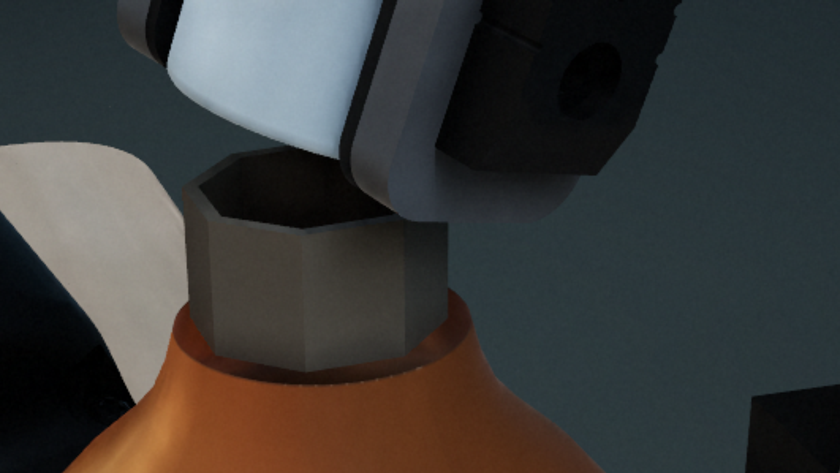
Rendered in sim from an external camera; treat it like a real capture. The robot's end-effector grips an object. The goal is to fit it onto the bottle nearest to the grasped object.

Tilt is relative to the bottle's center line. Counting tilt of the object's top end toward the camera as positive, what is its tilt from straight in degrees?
-4.9°
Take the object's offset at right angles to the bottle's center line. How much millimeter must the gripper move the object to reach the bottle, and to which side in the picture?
0.9 mm to the left
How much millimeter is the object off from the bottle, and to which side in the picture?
0.9 mm to the right
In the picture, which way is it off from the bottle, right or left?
right
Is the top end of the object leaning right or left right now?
Right
